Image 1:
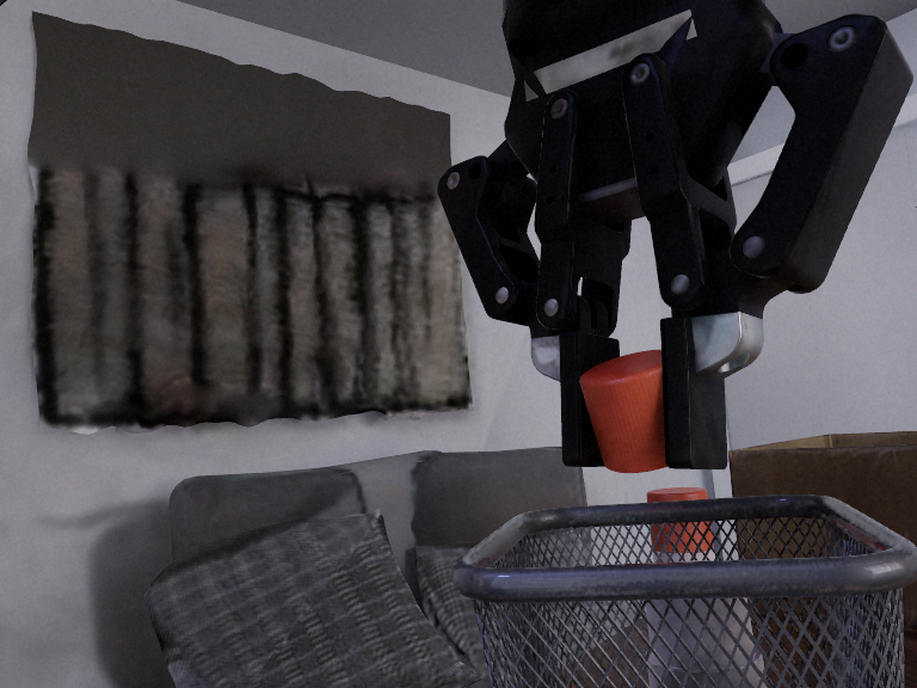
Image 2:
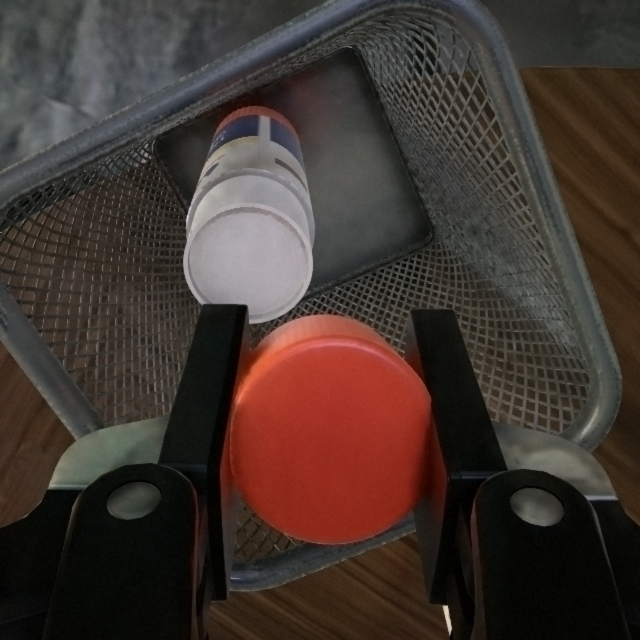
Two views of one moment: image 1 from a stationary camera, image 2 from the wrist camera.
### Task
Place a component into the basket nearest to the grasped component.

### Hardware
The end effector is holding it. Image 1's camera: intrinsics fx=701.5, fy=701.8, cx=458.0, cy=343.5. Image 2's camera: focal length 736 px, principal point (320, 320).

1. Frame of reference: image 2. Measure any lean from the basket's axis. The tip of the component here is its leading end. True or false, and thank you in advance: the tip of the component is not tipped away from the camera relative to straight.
False
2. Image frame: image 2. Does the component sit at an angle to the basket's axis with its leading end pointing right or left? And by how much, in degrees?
left, 2°
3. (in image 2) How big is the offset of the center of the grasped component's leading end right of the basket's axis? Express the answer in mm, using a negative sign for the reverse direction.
0.8
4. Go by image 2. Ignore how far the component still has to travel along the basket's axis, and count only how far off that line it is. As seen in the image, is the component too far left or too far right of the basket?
Too far right
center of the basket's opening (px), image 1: (663, 528)
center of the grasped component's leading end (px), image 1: (652, 452)
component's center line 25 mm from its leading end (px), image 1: (626, 366)
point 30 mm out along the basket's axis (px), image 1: (650, 416)
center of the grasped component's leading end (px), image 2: (323, 399)
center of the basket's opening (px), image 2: (314, 340)
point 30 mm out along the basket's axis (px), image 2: (320, 434)
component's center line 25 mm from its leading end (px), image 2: (333, 442)
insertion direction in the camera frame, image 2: [-0.04, -0.43, 0.90]
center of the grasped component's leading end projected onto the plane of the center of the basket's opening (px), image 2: (318, 340)
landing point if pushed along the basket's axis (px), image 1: (660, 527)
